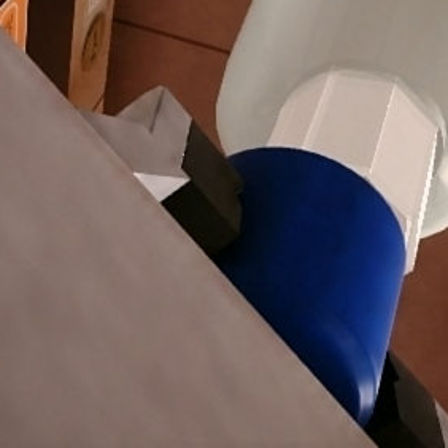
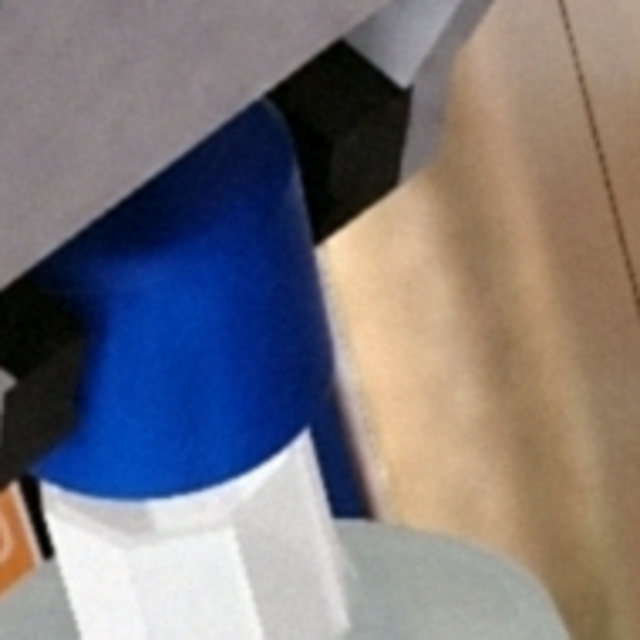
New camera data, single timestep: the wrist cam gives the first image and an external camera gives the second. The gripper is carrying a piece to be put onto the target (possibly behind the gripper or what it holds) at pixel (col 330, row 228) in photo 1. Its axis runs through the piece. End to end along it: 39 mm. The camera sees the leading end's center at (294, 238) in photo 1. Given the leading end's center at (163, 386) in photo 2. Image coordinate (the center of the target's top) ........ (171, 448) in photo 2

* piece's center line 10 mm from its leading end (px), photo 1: (274, 290)
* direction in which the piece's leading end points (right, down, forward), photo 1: [0.26, -0.49, 0.83]
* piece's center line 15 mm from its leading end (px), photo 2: (133, 249)
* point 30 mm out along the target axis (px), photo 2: (94, 176)
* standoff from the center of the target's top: 3.3 mm
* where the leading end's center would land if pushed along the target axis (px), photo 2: (172, 415)
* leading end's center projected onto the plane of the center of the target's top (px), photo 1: (300, 221)
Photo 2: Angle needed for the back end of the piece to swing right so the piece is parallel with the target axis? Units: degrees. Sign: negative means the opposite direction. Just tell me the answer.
-2
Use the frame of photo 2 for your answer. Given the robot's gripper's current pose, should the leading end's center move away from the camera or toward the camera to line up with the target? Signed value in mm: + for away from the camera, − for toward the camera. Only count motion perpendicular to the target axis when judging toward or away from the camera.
-4.0
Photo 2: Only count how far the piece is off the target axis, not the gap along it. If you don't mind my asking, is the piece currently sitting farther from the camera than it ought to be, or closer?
farther
